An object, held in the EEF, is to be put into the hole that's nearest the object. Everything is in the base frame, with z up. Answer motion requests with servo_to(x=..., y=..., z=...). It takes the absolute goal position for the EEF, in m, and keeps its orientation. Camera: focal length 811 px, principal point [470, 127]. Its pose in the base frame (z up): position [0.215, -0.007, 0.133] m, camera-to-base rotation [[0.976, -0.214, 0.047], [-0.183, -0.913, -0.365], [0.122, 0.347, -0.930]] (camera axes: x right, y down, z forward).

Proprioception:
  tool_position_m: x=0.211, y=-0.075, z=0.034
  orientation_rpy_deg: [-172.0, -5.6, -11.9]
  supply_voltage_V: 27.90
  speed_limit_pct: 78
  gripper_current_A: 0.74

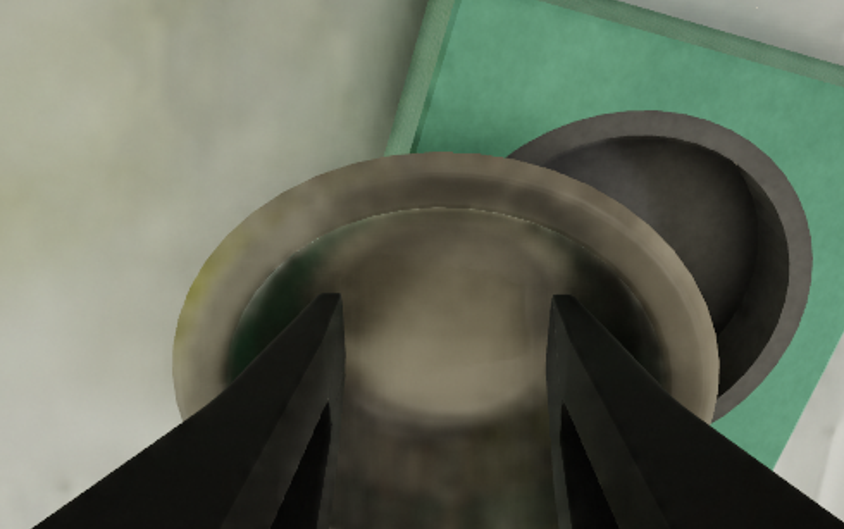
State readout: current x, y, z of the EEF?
x=0.211, y=-0.075, z=0.034
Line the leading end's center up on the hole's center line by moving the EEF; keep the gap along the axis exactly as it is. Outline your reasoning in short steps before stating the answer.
Now at x=0.211, y=-0.075, z=0.034
Move by x=0.027, y=-0.007, z=0.000
x: 0.211 + 0.027 = 0.238
y: -0.075 - 0.007 = -0.082
z: 0.034 + 0.000 = 0.034
Answer: servo_to(x=0.238, y=-0.082, z=0.034)
